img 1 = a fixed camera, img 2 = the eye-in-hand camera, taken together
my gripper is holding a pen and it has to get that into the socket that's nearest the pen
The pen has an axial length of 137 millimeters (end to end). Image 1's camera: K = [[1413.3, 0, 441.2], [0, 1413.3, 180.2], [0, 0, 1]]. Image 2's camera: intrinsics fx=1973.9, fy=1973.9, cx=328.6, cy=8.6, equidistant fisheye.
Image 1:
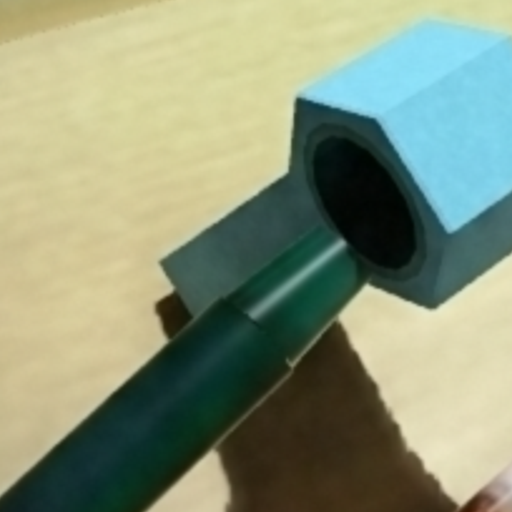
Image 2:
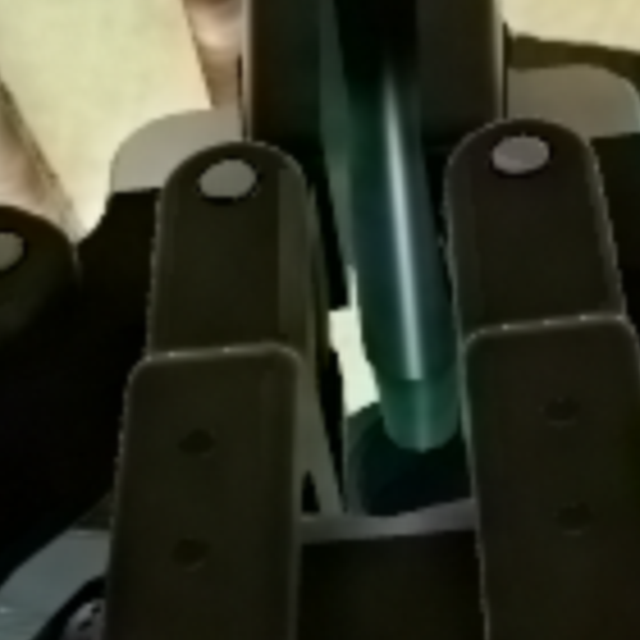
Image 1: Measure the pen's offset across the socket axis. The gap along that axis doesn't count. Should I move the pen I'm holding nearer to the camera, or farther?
I should move it nearer.

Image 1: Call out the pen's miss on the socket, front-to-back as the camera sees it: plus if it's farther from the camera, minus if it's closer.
+5 mm

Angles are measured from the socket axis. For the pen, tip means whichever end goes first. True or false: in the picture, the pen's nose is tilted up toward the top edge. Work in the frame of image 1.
True

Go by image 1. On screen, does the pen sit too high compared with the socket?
No

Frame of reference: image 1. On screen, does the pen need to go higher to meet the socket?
Yes

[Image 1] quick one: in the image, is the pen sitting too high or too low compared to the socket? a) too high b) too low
b

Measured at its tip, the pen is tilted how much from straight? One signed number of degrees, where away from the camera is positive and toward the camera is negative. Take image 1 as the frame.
-14.7°
